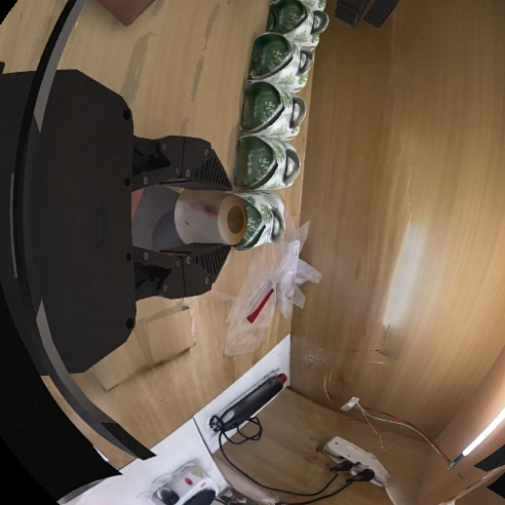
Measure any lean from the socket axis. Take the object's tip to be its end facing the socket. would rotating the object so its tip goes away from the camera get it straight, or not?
yes
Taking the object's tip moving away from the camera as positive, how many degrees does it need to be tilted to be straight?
4°
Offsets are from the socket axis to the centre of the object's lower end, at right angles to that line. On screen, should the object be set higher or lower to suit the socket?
lower
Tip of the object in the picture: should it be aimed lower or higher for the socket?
higher
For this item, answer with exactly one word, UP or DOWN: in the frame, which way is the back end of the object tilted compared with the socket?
UP
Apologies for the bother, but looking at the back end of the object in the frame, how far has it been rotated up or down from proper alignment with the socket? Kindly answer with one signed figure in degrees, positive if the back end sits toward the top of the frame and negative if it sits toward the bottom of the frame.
+13°
